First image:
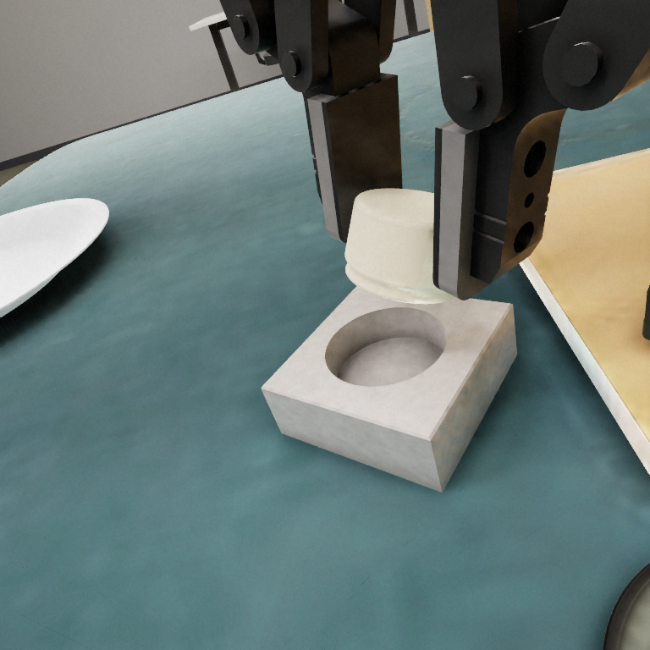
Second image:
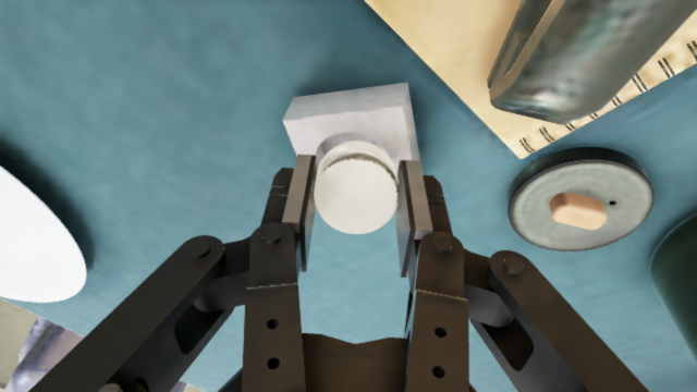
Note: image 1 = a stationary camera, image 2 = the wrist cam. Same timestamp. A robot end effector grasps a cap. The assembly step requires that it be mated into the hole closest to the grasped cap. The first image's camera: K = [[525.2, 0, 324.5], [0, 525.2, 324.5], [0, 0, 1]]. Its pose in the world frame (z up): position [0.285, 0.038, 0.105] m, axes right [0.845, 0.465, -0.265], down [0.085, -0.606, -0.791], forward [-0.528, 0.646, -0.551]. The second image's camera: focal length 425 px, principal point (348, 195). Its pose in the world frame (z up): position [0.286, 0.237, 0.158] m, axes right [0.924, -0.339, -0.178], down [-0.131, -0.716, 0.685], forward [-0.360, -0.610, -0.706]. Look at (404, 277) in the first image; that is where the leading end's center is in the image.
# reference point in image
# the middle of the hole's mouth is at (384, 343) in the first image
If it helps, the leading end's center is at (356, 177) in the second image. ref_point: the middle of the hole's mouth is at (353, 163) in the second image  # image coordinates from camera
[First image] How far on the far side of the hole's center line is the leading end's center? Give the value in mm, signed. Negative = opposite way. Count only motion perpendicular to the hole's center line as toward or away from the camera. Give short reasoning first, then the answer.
The first image: leading end at (404, 277), hole at (384, 343)
The second image: leading end at (356, 177), hole at (353, 163)
Let g be the gap along the axis, d the offset away from the first image's camera, and s the offset to the right in the first image
s ≈ 8.9 mm
In the first image it looks 14.9 mm out along the axis: 0.8 g + 0.6 d - 0.02 s = 14.9
In the second image it looks 2.6 mm across the axis (right is positive): -0.88 d + 0.48 s = 2.6
Solving: g = 17.4 mm, d = 1.9 mm
Answer: +1.9
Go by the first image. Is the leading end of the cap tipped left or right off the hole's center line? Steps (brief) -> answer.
Leading end at (404, 277)
10 mm back along its center line: (411, 240)
If it were straight, that would be at (396, 242)
The difference has a component of 15.1 px right
At about 4.18 px/mm, that's 15.1 / 4.18 = 3.6 mm
Its back end leans asin(3.6 / 10) = 21° that way, so its leading end points left
Answer: left
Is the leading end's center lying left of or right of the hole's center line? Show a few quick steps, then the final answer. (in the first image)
Leading end at (404, 277), hole at (384, 343)
Gap along the axis ≈ 17.5 mm
Pushed straight in, it lands at (415, 332)
Its miss has a component of 33.2 px right
Scale that way ≈ 3.73 px/mm
Offset = 33.2 / 3.73 = 8.9 mm
Answer: right
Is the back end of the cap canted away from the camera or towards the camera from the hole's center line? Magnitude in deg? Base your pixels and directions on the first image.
away, 6°
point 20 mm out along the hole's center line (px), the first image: (368, 281)
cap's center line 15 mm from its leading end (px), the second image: (356, 193)
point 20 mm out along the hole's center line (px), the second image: (344, 195)
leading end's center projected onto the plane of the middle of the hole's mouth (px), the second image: (363, 150)
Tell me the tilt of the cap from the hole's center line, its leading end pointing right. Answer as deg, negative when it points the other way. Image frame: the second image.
-5
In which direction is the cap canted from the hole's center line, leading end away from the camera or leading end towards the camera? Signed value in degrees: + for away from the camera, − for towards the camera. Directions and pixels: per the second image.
+21
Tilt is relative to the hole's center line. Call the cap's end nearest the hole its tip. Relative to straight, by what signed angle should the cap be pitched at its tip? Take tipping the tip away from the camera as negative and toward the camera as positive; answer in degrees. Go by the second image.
+21°
